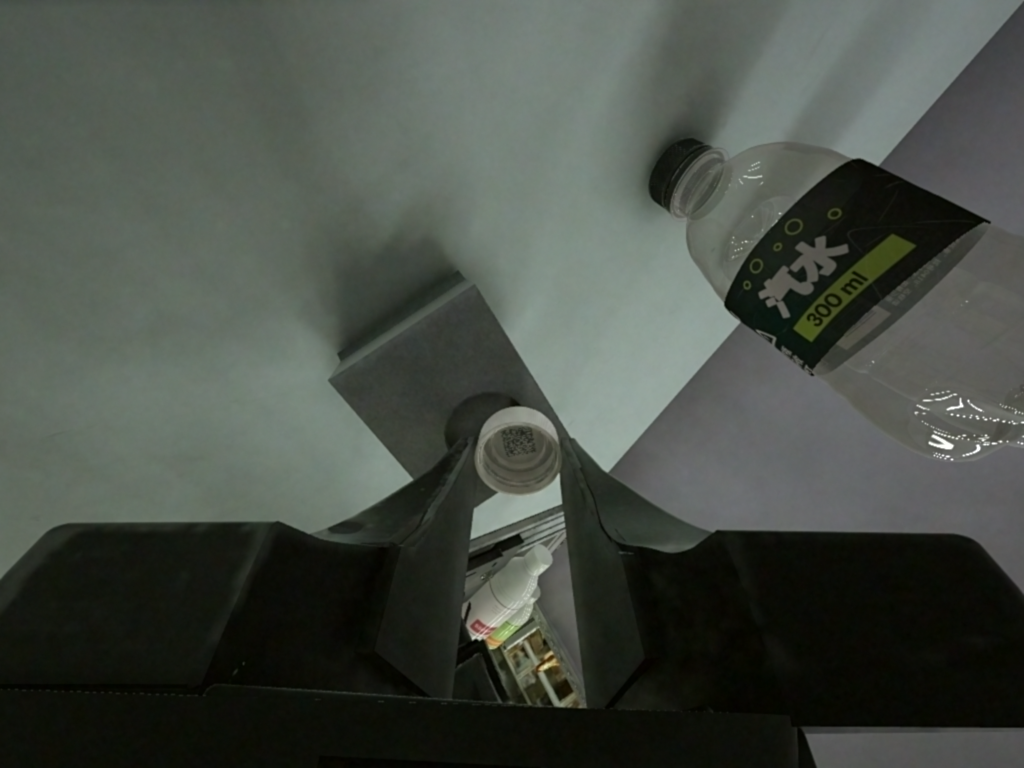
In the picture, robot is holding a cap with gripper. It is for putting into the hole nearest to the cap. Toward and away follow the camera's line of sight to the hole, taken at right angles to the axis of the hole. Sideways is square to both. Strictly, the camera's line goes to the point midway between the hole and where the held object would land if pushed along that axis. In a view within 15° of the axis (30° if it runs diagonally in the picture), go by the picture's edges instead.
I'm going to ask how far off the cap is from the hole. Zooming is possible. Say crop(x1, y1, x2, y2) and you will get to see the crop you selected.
crop(370, 310, 580, 520)
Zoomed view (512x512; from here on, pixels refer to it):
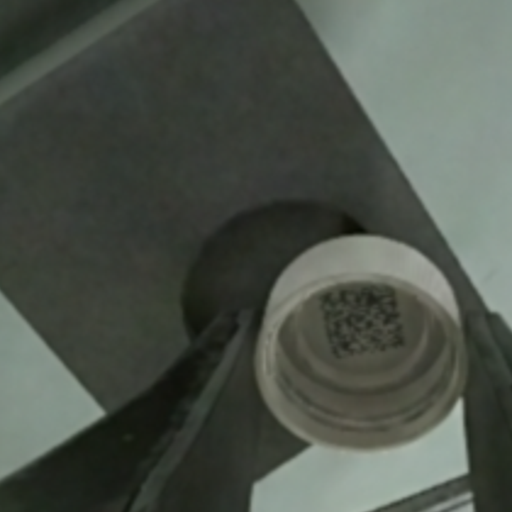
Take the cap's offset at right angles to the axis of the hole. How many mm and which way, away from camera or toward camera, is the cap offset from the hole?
4.2 mm away from the camera.
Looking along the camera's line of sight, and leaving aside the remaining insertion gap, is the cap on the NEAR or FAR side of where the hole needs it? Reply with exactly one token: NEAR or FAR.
FAR
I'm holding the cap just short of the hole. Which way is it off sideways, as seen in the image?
Right.
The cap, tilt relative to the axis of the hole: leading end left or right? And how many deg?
Right, 15°
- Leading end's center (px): (362, 317)
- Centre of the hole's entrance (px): (286, 298)
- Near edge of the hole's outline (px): (242, 210)
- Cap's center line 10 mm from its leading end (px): (361, 352)
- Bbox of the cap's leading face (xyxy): [268, 232, 456, 396]
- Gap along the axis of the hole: 9.2 mm
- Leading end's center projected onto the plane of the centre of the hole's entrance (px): (349, 293)
